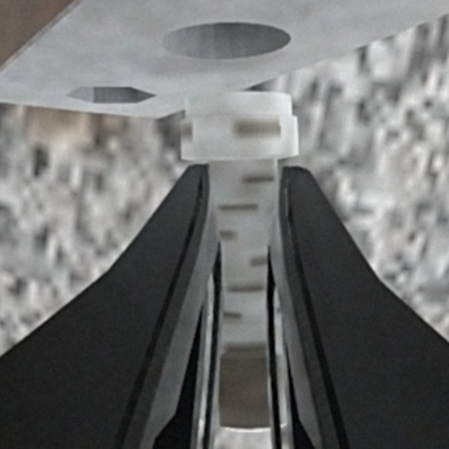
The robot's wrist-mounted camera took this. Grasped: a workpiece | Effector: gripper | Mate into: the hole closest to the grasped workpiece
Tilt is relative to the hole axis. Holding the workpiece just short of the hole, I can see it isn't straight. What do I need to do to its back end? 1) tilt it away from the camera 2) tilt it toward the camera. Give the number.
2

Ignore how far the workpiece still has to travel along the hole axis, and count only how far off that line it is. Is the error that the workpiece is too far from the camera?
Yes

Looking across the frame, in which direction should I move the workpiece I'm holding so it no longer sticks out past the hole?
To the left.

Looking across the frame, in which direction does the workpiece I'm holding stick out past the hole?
To the right.

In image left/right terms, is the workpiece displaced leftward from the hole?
No
